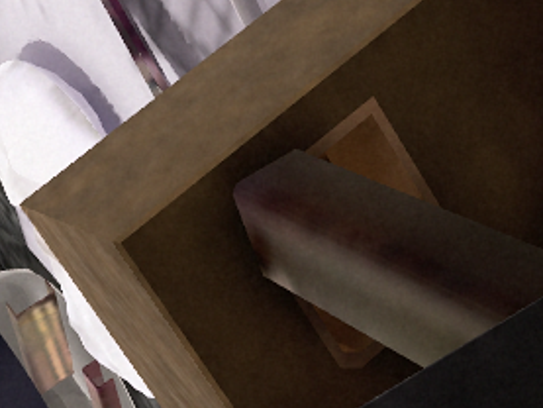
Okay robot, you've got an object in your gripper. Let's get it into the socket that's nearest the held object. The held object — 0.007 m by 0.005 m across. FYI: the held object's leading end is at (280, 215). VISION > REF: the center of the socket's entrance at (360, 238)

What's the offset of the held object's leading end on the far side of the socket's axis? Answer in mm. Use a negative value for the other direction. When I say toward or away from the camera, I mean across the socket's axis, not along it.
-6.7

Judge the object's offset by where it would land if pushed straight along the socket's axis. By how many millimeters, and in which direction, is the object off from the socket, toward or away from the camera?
6.7 mm toward the camera

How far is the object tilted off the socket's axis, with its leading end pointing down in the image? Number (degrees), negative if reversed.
-6

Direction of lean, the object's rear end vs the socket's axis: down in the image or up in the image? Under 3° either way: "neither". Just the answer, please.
Down

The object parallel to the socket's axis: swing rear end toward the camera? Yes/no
Yes

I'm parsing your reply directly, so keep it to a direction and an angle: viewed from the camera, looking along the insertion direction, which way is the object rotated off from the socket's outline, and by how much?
clockwise 9°

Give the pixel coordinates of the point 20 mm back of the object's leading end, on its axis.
(490, 319)

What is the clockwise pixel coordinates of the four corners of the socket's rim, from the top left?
(251, 211), (371, 113), (463, 263), (349, 362)

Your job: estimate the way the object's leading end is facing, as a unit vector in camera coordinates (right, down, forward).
[-0.41, -0.20, 0.89]

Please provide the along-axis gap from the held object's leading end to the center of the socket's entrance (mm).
1.3 mm

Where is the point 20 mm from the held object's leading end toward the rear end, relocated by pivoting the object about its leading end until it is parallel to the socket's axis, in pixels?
(469, 266)

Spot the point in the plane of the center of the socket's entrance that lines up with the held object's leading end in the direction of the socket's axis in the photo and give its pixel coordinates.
(271, 213)

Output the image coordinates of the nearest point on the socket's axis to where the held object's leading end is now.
(371, 241)
